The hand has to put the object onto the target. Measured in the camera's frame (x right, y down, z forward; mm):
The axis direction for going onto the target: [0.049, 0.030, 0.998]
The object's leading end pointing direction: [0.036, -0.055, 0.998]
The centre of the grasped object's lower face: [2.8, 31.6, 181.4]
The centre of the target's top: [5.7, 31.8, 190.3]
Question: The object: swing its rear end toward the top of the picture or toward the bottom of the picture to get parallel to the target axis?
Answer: up
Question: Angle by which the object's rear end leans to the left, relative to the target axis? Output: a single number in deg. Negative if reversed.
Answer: -1
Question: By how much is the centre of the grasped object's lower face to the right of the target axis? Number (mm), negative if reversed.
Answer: -2.5
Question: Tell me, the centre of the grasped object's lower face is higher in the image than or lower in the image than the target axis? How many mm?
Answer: 0.1 mm lower
